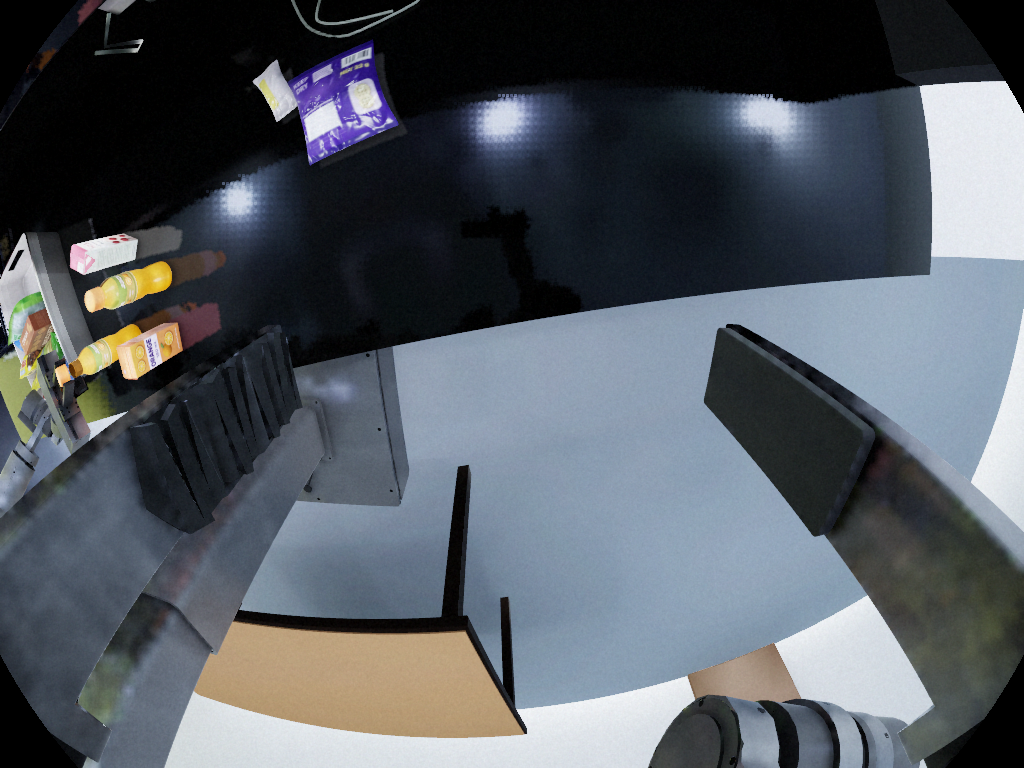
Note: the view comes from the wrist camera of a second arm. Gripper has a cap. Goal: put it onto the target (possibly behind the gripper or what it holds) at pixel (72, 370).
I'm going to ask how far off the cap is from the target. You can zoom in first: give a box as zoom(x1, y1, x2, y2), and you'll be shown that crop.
zoom(10, 320, 110, 420)
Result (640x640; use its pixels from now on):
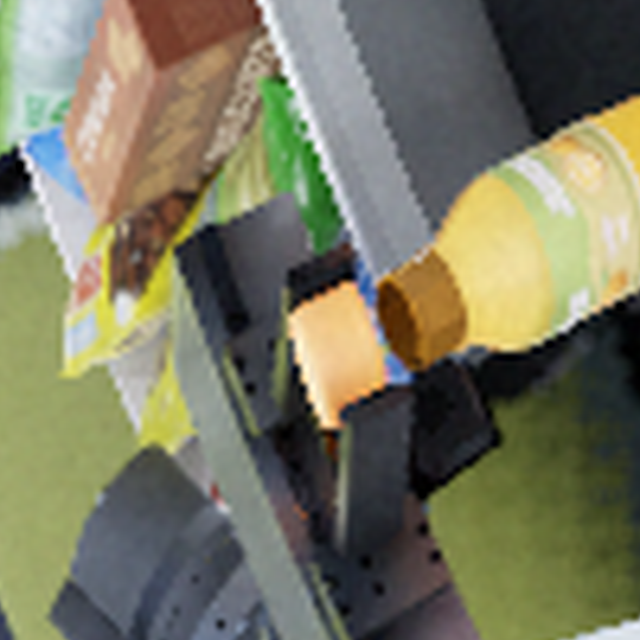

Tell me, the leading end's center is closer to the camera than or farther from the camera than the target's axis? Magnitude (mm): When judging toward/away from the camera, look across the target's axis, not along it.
Hard to tell from this view: somewhere between 4.0 mm farther and 21.0 mm farther. I'd look again from closer, or from another side.

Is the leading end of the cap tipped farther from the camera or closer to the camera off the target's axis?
Closer
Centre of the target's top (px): (398, 323)
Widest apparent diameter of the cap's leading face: 128 px
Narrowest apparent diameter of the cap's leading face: 18 px
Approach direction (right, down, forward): [-0.04, -0.41, 0.91]
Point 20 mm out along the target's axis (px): (342, 357)
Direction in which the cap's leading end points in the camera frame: [0.26, -0.38, 0.89]
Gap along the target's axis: 7.0 mm
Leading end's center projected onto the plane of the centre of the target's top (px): (388, 330)
